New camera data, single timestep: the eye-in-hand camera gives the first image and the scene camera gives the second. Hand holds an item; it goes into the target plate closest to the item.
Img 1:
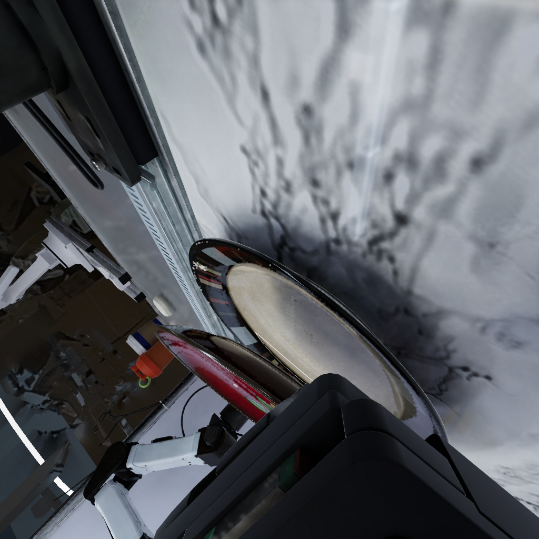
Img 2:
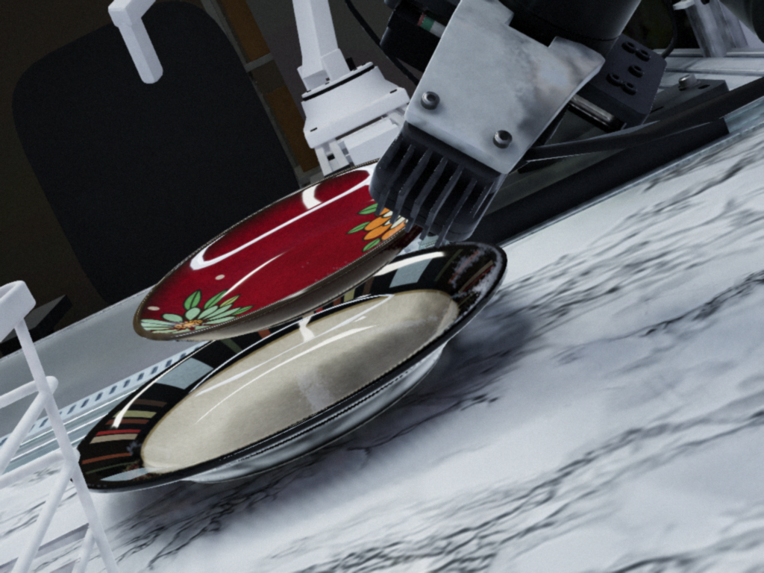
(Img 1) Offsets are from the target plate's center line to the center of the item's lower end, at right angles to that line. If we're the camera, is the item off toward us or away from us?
toward us

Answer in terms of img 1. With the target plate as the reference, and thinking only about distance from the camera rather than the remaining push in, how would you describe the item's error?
Closer to the camera than the target

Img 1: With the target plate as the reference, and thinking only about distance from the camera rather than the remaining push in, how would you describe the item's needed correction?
Further from the camera

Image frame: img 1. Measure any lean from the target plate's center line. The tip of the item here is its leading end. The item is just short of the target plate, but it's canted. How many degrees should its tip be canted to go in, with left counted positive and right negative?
-6°

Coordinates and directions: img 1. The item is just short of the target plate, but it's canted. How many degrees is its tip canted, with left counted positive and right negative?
+6°

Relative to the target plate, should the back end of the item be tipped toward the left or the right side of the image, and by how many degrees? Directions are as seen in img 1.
Toward the left side, 6 degrees

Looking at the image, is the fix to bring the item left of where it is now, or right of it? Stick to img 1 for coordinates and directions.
The fix is to bring it left.

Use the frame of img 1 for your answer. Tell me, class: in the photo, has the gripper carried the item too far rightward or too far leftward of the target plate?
It has carried it too far rightward.

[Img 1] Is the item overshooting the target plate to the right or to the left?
right
